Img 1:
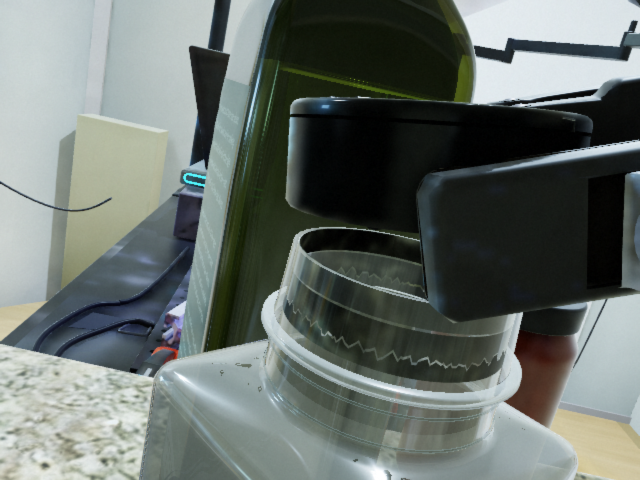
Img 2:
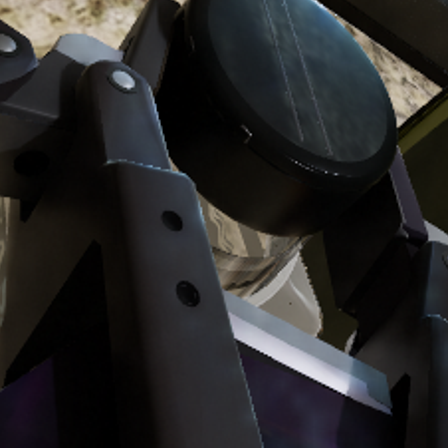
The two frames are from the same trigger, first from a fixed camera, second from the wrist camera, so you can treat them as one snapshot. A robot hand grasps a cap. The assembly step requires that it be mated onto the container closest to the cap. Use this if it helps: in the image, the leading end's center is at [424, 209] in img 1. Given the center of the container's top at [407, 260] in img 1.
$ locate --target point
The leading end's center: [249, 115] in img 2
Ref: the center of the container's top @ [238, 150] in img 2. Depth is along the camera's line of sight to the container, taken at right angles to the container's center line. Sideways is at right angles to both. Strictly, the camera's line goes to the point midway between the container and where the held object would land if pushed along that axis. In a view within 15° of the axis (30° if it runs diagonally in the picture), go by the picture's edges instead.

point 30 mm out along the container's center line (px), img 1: [446, 116]
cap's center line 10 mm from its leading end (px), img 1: [429, 158]
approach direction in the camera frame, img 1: [-0.21, 0.94, 0.25]
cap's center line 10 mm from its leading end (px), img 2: [275, 87]
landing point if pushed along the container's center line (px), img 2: [226, 141]
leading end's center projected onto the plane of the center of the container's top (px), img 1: [409, 264]
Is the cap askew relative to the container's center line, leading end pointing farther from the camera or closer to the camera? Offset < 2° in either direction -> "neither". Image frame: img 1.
neither
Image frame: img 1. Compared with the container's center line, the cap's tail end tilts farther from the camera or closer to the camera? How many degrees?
1° farther
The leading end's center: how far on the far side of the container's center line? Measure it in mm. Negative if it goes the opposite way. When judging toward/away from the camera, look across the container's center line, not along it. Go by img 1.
-3.4
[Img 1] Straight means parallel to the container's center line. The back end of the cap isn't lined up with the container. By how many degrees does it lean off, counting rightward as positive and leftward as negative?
-9°
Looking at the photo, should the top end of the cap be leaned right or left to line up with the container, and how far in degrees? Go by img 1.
Right, 9°
